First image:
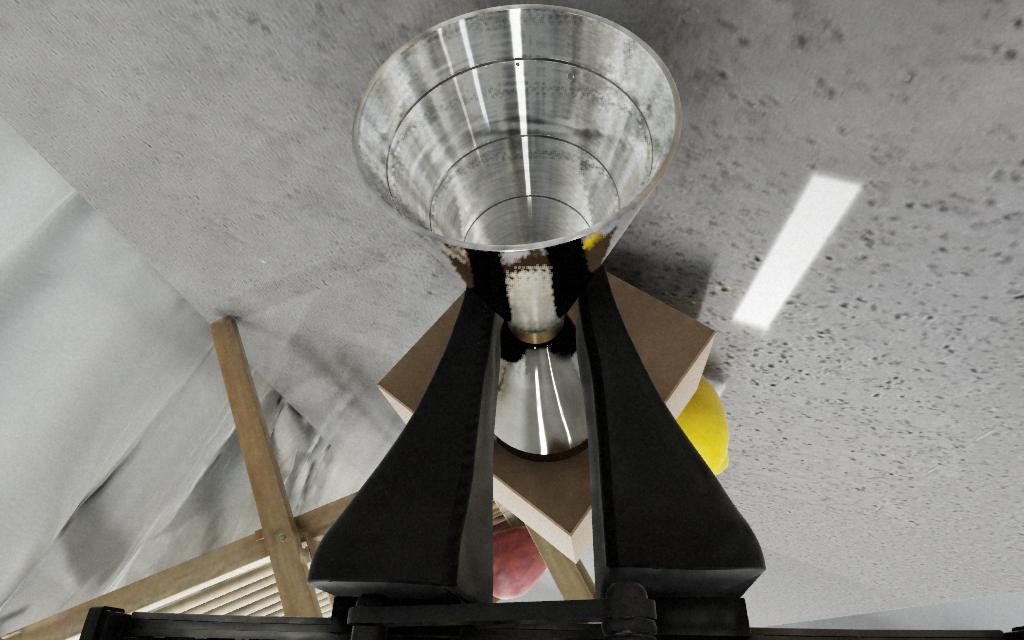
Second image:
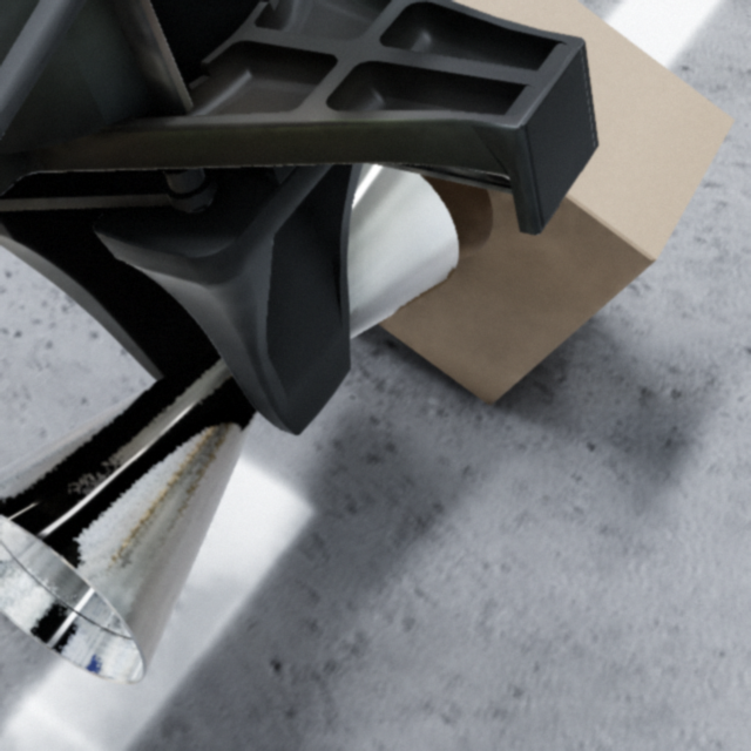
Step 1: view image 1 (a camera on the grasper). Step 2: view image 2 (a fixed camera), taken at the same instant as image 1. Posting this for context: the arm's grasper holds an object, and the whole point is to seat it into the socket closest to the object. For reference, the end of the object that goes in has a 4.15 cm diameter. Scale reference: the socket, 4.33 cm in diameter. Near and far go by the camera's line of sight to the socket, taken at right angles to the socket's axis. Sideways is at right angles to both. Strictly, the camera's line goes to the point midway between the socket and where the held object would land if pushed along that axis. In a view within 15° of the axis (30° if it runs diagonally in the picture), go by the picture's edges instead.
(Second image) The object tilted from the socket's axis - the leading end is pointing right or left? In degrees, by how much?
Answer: right, 4°

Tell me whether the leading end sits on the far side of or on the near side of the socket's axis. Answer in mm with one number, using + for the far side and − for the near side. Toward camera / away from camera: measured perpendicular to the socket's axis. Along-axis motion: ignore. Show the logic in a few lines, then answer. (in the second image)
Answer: The second image: leading end at (378, 218), socket at (407, 190)
The first image: leading end at (543, 388), socket at (545, 398)
Let g be the gap along the axis, d the offset away from the second image's camera, and s the offset to the right in the second image
s ≈ -1.5 mm
In the second image it looks 9.0 mm out along the axis: 0.79 g + 0.62 d = 9.0
In the first image it looks -0.1 mm across the axis (right is positive): 0.74 d - 0.68 s = -0.1
Solving: g = 12.6 mm, d = -1.5 mm
Final answer: -1.5
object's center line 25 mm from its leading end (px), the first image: (540, 356)
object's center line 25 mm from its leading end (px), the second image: (316, 287)
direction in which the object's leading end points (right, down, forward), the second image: [0.53, -0.65, 0.54]
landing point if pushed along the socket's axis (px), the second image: (405, 182)
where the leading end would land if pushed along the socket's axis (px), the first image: (546, 404)

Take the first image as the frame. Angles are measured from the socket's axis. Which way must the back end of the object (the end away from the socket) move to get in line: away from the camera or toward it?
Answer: Away from the camera
